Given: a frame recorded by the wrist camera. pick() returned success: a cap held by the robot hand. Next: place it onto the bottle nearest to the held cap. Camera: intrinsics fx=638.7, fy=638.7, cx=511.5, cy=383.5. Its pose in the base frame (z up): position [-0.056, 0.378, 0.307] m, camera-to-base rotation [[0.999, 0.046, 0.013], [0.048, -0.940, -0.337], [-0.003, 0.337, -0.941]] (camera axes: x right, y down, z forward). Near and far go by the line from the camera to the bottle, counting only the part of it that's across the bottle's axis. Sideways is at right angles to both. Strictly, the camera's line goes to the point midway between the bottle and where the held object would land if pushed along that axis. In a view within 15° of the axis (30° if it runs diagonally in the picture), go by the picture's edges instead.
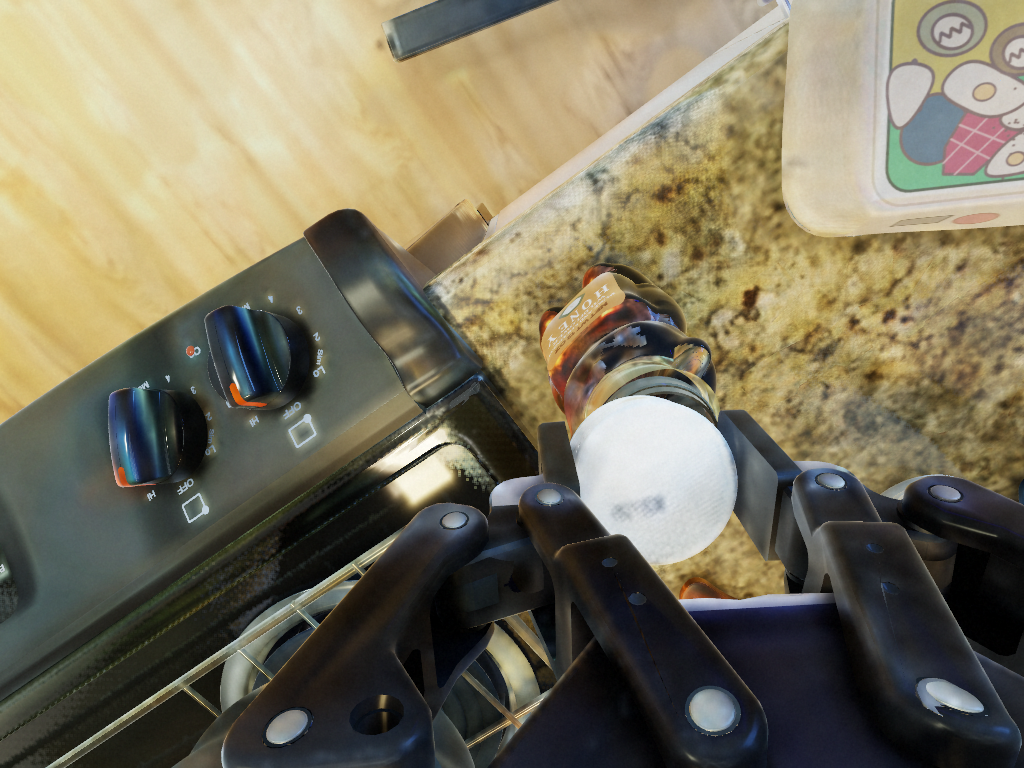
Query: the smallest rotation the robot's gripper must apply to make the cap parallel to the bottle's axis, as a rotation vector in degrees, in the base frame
[19, 1, 0]
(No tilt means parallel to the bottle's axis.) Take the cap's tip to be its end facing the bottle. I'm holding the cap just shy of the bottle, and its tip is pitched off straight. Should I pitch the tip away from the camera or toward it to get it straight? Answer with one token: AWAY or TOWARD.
TOWARD
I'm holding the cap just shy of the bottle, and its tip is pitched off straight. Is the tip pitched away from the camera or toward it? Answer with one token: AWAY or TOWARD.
AWAY
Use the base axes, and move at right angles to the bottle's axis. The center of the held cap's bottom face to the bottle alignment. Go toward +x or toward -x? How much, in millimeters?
+x, 7.6 mm
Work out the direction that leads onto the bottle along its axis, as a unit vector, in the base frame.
[0.00, 0.00, -1.00]
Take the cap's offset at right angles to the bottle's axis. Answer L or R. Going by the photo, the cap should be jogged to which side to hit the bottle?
R
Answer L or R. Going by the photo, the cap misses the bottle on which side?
L
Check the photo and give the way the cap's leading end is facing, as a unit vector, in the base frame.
[0.02, -0.32, -0.95]
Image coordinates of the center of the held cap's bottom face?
(640, 471)
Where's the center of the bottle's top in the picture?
(661, 446)
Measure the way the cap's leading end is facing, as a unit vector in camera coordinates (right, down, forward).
[0.00, -0.02, 1.00]
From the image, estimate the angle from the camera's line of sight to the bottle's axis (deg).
28°
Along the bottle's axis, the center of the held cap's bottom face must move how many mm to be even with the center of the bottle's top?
10.0 mm
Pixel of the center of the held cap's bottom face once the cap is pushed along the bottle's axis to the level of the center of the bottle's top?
(633, 455)
